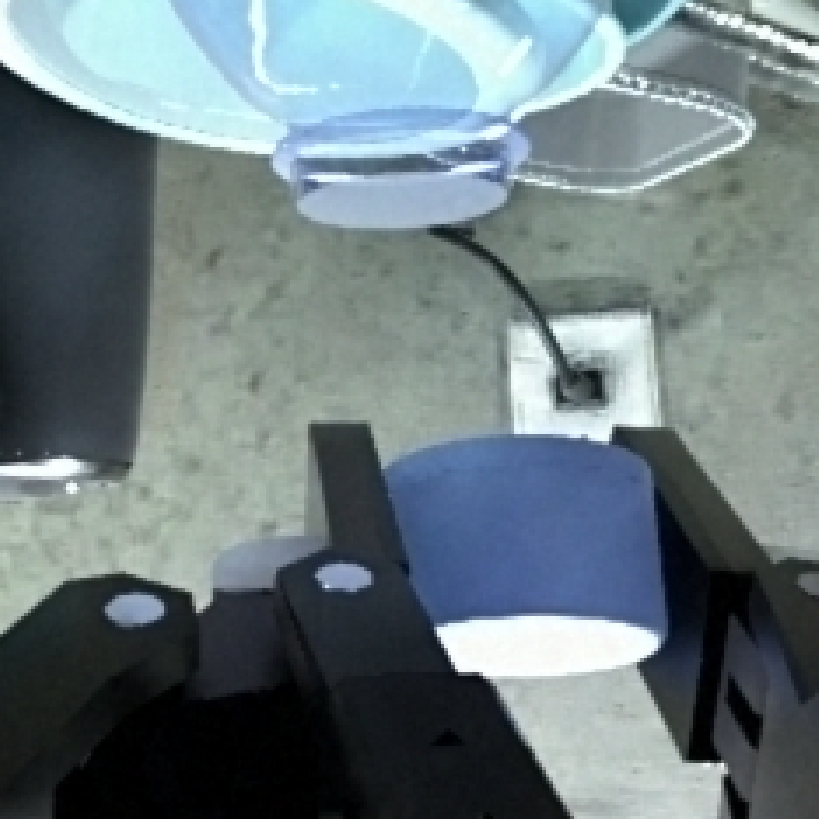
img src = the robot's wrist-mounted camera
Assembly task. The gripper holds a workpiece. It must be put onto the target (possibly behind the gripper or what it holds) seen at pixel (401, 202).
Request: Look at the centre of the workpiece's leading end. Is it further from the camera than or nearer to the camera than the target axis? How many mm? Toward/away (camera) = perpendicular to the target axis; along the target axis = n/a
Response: 2.3 mm nearer

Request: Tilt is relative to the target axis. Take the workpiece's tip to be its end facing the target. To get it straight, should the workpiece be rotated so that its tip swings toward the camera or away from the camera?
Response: Toward the camera

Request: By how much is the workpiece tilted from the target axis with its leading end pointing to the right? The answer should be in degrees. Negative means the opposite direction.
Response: -1
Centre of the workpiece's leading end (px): (509, 481)
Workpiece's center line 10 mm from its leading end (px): (517, 569)
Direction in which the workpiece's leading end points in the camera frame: [0.02, -0.89, 0.45]
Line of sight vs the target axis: 75 deg
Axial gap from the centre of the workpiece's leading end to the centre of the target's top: 33.5 mm
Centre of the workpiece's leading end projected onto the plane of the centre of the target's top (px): (492, 191)
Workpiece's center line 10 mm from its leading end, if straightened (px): (515, 572)
